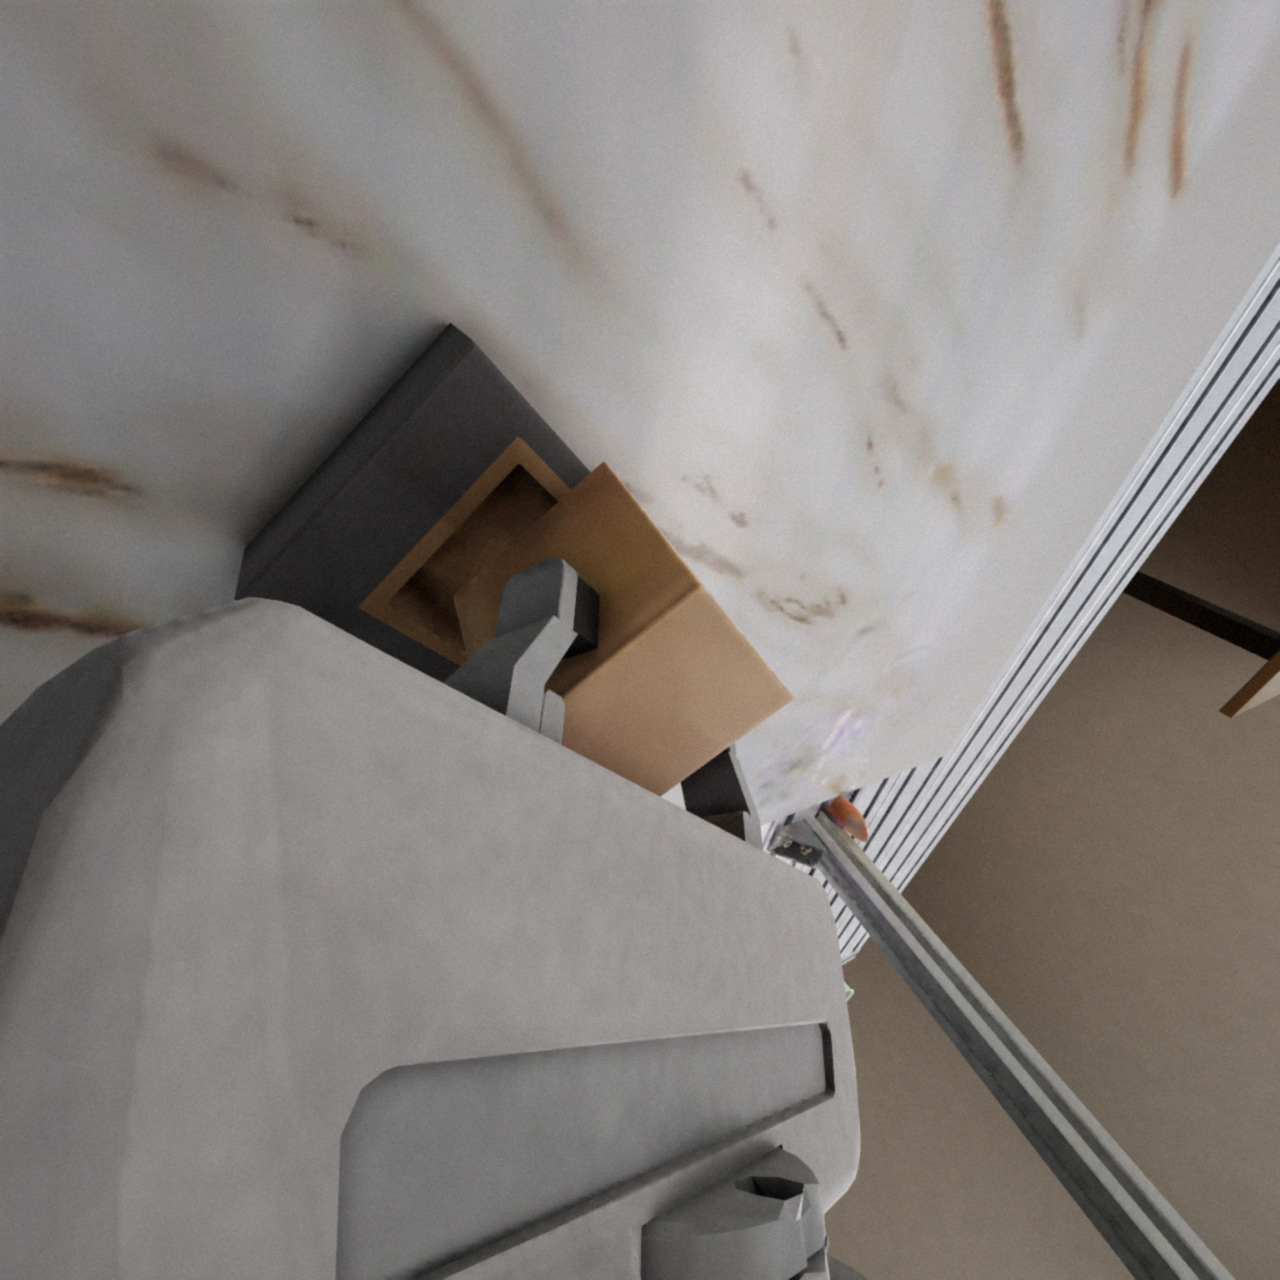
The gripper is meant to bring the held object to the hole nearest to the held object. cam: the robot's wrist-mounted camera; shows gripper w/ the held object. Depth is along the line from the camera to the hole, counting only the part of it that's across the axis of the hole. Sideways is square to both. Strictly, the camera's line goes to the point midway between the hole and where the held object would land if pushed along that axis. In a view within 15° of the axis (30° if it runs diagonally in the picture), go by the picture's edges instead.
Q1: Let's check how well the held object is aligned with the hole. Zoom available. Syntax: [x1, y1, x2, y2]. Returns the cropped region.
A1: [260, 180, 840, 760]
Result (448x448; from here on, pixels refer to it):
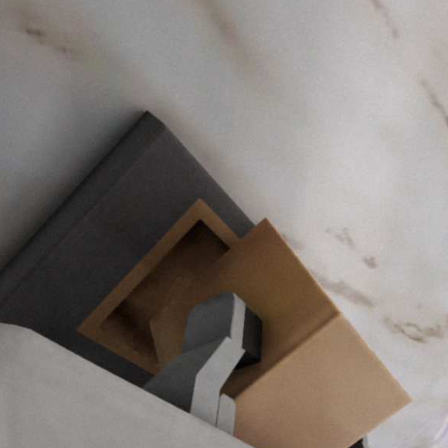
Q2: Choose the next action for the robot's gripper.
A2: Swing the held object's tail end 5° right and 2° toward the camera, pivoting on its leading end. Move the held object 19 mm left and 1 mm away from the camera. Then slide it straight in.
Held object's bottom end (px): (252, 314)
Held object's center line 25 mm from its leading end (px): (271, 351)
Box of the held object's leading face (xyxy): [146, 216, 340, 387]
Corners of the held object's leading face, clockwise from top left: (146, 321), (265, 216), (340, 309), (243, 387)
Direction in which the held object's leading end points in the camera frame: [-0.36, -0.63, 0.69]
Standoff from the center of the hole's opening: 21 mm
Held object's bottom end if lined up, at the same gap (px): (214, 340)
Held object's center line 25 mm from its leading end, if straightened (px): (276, 347)
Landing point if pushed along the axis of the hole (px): (236, 292)
